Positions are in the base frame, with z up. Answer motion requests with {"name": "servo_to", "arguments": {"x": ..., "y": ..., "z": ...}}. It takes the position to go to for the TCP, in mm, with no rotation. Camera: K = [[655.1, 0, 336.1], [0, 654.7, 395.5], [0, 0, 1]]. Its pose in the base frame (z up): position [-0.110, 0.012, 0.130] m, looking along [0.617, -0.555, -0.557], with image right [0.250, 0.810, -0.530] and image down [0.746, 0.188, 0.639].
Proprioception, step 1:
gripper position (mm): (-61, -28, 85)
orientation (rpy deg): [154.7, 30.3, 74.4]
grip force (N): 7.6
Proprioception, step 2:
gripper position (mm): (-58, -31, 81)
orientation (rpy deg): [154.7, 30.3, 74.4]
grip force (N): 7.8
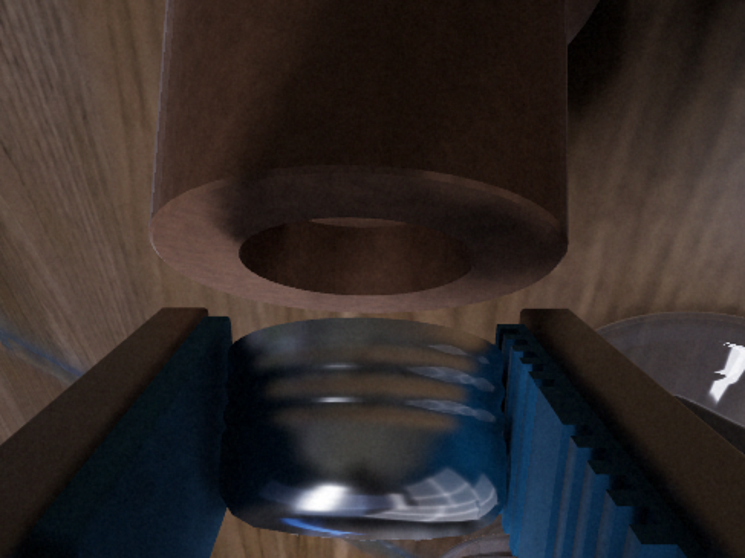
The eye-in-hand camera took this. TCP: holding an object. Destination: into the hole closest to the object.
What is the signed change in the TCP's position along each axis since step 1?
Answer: (3, -3, -4)

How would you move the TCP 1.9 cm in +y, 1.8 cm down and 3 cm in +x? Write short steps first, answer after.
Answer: Now at (-58, -31, 81)
Move by (30, 19, -18)
x: -58 + 30 = -28
y: -31 + 19 = -12
z: 81 - 18 = 63
So: {"name": "servo_to", "arguments": {"x": -28, "y": -12, "z": 63}}
